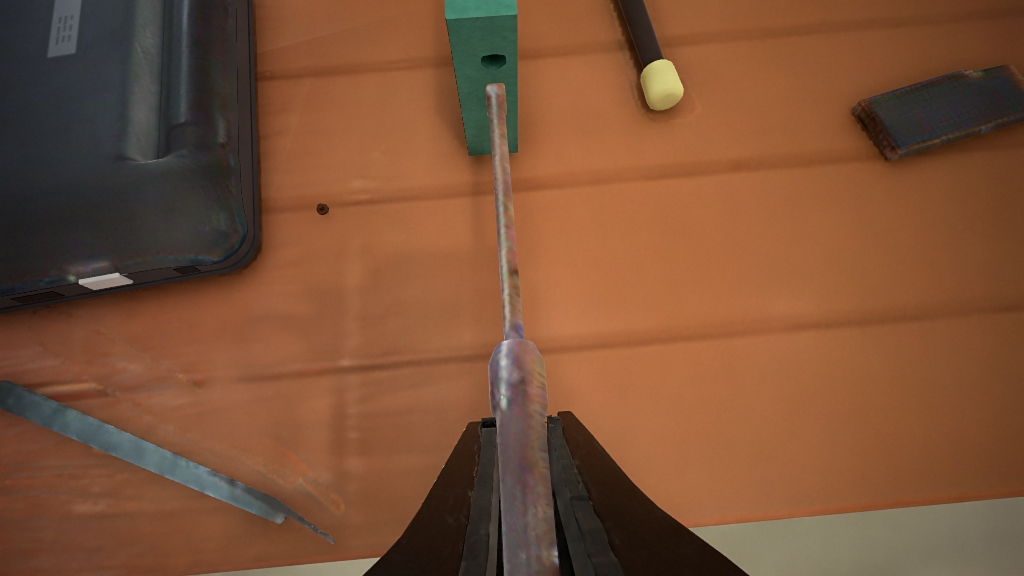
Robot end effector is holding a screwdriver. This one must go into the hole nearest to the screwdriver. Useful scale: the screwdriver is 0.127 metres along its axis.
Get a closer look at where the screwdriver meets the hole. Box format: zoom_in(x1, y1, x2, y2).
zoom_in(360, 0, 560, 200)
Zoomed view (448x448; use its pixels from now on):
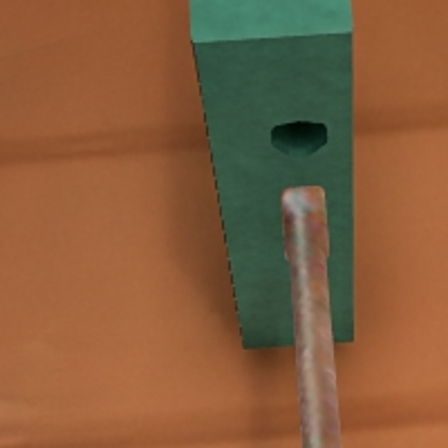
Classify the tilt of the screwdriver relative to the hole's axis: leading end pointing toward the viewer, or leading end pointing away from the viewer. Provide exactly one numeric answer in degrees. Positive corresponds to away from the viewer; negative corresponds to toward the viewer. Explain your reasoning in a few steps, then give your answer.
Leading end at (302,192)
30 mm back along its center line: (317,395)
If it were straight, that would be at (318,412)
The difference has a component of 15.2 px toward the viewer
At about 4.77 px/mm, that's 15.2 / 4.77 = 3.2 mm
Its back end leans asin(3.2 / 30) = 6° that way, so its leading end points away from the viewer
=> +6
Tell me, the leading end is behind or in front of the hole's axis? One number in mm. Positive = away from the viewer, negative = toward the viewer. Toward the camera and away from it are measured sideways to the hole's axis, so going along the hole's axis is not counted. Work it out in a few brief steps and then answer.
Leading end at (302,192), hole at (299,139)
Gap along the axis ≈ 9.6 mm
Pushed straight in, it lands at (297,128)
Its miss has a component of 11.0 px toward the viewer
Scale that way ≈ 6.1 px/mm
Offset = 11.0 / 6.1 = 1.8 mm
=> -1.8
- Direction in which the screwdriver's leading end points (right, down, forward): [-0.07, -0.90, 0.42]
